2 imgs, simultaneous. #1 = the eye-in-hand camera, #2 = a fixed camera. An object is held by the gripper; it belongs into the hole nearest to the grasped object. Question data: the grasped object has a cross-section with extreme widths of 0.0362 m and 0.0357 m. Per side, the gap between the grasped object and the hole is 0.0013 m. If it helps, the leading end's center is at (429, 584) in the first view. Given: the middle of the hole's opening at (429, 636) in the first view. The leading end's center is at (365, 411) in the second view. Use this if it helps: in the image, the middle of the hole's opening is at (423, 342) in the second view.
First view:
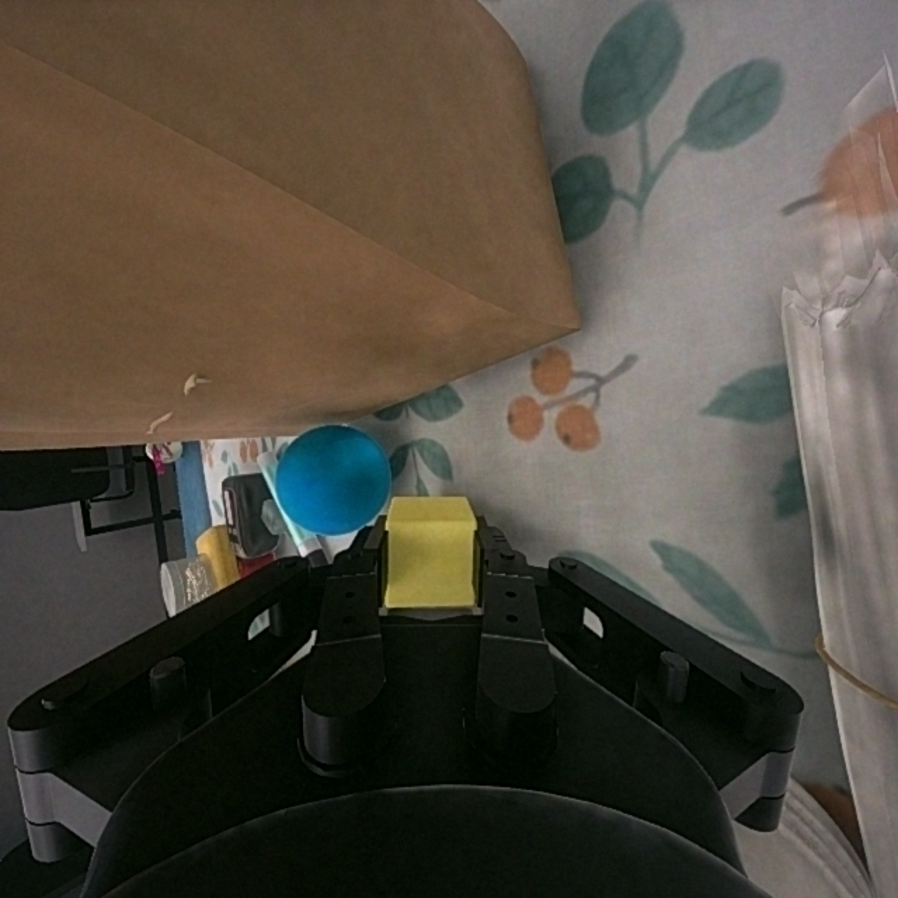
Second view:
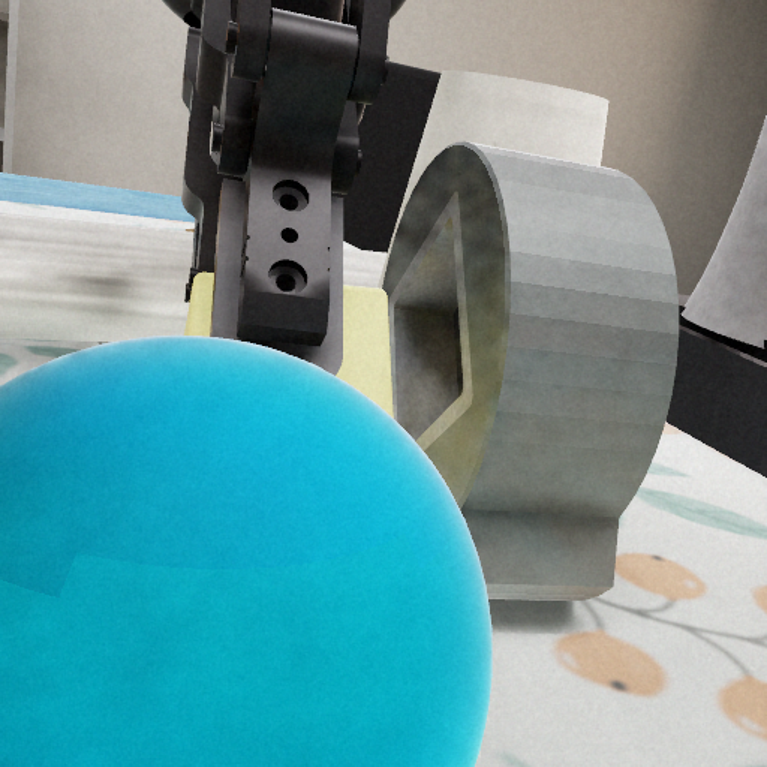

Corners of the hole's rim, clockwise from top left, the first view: (388, 608), (471, 608), (483, 673), (373, 674)
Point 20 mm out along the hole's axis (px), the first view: (430, 591)
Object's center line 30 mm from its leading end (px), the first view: (430, 520)
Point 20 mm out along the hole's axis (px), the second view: (330, 332)
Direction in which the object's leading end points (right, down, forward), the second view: [0.96, 0.09, 0.28]
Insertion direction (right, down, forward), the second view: [0.96, 0.09, 0.27]
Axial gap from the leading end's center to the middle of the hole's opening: 13 mm
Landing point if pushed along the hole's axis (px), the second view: (428, 417)
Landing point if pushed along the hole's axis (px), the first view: (428, 610)

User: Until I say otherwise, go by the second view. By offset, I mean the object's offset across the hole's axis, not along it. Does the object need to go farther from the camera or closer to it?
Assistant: Farther from the camera, by 8 mm.

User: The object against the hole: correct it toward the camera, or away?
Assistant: away

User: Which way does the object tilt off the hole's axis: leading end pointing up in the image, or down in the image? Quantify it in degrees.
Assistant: 0°

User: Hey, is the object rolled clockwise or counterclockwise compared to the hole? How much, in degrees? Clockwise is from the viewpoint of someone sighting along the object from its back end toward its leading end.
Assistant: Counterclockwise, 2°

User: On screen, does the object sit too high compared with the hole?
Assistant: No

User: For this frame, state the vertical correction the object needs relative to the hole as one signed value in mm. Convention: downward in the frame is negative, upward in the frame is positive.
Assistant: +15 mm
